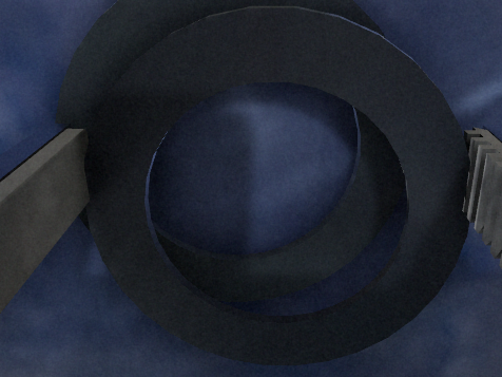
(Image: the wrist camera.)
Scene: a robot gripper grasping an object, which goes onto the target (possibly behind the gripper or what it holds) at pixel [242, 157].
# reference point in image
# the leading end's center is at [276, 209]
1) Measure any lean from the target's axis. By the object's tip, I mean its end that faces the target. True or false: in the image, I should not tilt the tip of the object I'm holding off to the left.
False

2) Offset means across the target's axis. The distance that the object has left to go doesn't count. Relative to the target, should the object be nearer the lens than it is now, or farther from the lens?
Nearer

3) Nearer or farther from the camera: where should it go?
nearer

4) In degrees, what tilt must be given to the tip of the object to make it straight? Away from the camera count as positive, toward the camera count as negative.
-3°
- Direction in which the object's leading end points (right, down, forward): [0.04, -0.49, 0.87]
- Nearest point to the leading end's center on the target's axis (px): [246, 182]
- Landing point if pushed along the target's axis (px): [270, 182]
